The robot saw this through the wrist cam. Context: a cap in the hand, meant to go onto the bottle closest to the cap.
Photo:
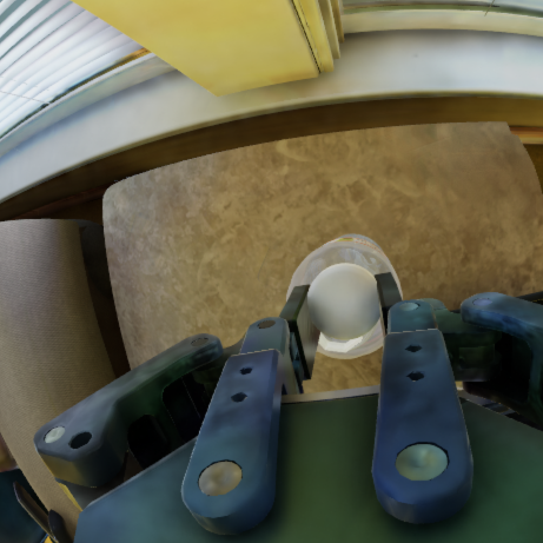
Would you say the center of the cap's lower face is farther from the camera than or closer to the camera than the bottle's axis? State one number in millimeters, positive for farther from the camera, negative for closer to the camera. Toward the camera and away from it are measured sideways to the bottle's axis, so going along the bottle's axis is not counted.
-14.2

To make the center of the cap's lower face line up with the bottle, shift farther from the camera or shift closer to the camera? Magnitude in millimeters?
Farther, 14.2 mm

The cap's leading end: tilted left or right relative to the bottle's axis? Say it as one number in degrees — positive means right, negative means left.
0
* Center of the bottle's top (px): [337, 327]
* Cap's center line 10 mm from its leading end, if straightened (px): [343, 305]

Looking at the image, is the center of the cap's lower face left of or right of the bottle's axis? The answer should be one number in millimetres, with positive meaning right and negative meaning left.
+0.3
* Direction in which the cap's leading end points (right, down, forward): [0.00, -0.09, 1.00]
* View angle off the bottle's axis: 19 degrees
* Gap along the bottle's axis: 6.1 mm
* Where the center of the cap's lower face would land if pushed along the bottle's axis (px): [346, 295]
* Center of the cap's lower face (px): [345, 299]
